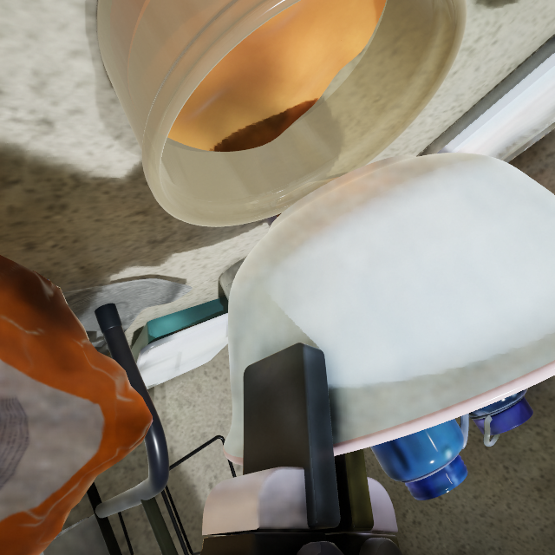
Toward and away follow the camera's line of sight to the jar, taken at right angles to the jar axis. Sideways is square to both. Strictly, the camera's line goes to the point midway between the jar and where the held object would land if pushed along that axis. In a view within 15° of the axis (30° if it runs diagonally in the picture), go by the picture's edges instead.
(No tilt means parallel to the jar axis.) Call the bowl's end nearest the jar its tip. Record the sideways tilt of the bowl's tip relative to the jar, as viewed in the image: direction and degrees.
Right, 6°
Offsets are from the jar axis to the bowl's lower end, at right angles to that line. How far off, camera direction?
34 mm too far from the camera.
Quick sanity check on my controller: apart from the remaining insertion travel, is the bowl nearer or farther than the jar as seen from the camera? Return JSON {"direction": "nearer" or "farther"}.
{"direction": "farther"}
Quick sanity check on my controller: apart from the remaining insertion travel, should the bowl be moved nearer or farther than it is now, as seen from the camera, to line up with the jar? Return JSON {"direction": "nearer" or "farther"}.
{"direction": "nearer"}
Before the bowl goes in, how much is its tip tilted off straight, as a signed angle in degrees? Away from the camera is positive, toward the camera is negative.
-6°
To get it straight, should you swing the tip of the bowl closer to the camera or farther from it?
farther
